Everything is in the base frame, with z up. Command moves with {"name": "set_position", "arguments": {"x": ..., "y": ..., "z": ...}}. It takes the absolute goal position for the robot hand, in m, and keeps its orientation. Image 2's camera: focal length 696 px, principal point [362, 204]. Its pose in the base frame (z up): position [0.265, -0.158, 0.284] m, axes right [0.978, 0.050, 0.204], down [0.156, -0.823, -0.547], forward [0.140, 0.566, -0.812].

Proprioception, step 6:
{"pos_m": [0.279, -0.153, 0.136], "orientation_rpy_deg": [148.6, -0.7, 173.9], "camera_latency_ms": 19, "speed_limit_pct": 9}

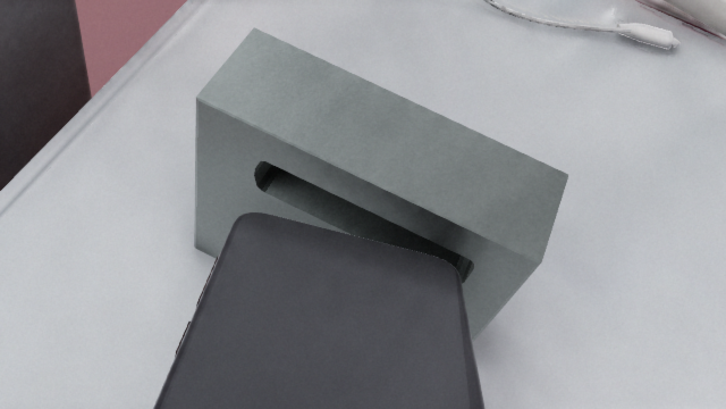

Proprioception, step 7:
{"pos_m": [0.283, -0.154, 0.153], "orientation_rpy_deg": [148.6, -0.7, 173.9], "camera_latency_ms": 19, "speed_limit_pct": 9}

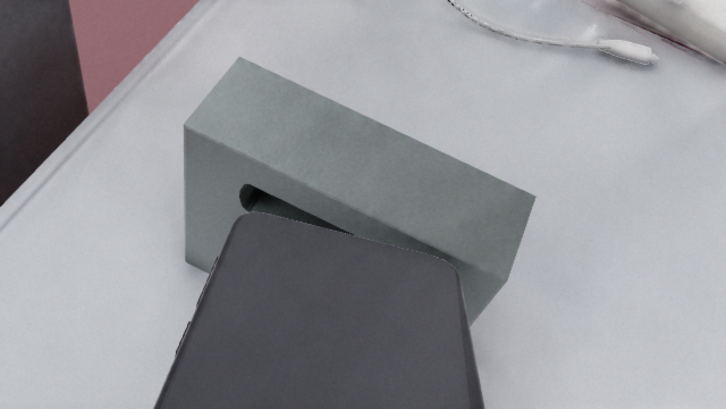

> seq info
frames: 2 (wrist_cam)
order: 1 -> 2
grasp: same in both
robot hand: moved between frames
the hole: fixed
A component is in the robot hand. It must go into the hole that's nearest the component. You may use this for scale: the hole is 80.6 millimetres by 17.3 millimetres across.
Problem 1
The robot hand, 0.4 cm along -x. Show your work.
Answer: Now at [0.283, -0.154, 0.153]
Move by [-0.004, 0.000, 0.000]
x: 0.283 - 0.004 = 0.279
y: -0.154 + 0.000 = -0.154
z: 0.153 + 0.000 = 0.153
Answer: {"name": "set_position", "arguments": {"x": 0.279, "y": -0.154, "z": 0.153}}
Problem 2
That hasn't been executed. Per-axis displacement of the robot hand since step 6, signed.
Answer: [0.004, -0.001, 0.017]
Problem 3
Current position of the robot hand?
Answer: [0.283, -0.154, 0.153]
